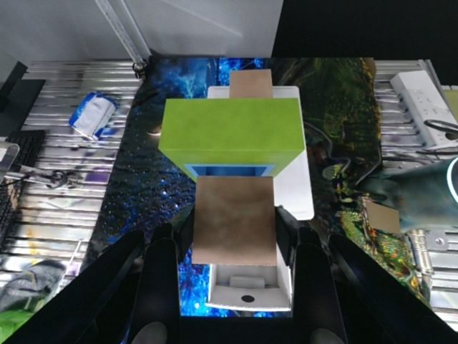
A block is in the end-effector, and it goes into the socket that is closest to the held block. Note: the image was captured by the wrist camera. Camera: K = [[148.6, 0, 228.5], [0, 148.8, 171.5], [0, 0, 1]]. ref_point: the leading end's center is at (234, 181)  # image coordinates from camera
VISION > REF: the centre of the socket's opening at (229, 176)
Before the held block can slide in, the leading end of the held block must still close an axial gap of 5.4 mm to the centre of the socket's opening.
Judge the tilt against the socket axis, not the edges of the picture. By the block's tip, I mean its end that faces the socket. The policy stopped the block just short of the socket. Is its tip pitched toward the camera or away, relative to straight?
Its tip is pitched toward the camera.
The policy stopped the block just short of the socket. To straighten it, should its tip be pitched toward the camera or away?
Its tip should be pitched away from the camera.
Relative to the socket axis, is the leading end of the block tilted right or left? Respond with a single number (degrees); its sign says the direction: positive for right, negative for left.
0
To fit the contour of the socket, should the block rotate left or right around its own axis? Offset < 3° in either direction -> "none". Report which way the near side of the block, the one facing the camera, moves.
none
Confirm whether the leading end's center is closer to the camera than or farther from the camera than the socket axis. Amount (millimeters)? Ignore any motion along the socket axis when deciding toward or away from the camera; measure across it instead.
Hard to tell from this view: probably between 15.0 mm closer and 1.0 mm farther. I'd look again from closer, or from another side.
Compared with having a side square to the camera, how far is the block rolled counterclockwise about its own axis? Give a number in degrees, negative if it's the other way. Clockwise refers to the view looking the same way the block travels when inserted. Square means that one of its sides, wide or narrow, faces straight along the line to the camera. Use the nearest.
-1
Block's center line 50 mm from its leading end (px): (233, 239)
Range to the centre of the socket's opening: 14.3 cm
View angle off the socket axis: 75°
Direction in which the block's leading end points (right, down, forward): [0.01, -0.98, 0.21]
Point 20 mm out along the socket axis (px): (229, 197)
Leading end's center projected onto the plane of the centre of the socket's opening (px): (234, 175)
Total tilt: 5°
